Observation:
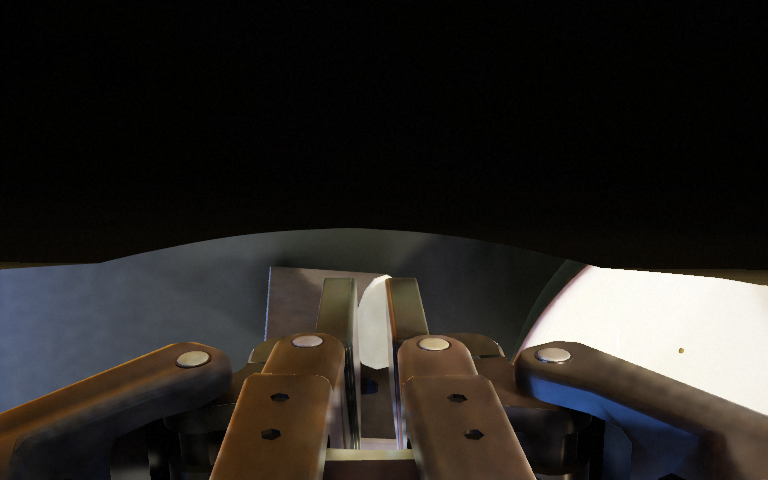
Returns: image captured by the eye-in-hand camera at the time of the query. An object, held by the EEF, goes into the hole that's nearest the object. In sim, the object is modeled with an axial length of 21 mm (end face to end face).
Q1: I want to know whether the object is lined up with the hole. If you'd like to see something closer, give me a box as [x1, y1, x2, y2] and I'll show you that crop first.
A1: [290, 190, 530, 430]
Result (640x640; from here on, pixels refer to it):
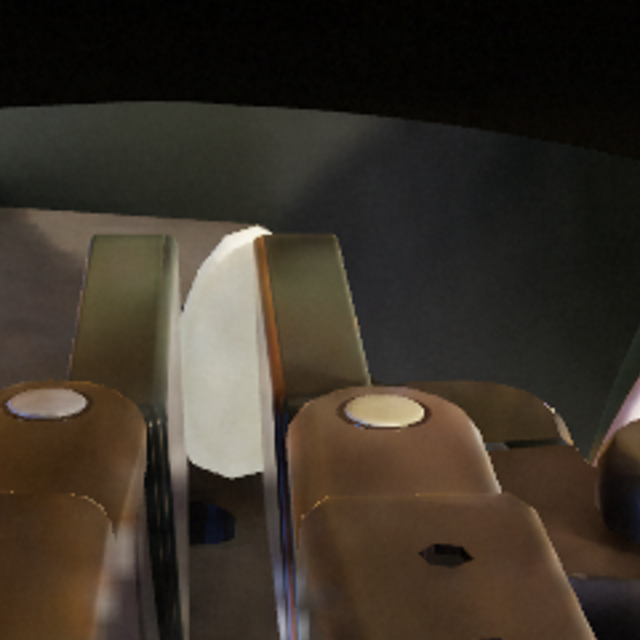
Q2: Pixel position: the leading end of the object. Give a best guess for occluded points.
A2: [230, 477]
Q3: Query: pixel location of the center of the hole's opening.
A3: [133, 519]
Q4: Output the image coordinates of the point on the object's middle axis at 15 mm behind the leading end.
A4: [249, 297]
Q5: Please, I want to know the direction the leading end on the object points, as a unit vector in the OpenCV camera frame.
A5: [-0.10, 0.98, 0.19]
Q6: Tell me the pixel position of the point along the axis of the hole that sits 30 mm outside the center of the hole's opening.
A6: [170, 164]
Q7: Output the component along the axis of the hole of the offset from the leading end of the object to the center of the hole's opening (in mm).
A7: 2.9 mm
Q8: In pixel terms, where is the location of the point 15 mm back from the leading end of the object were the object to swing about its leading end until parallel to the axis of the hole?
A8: [250, 305]
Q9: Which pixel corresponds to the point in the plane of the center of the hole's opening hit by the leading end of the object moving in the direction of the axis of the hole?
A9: [226, 508]
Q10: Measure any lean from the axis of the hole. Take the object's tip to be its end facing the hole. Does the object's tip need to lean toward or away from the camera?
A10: It needs to lean away from the camera.
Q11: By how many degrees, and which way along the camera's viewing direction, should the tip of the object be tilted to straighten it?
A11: 7° away from the camera
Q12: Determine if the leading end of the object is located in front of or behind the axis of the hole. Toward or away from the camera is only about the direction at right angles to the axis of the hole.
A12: behind
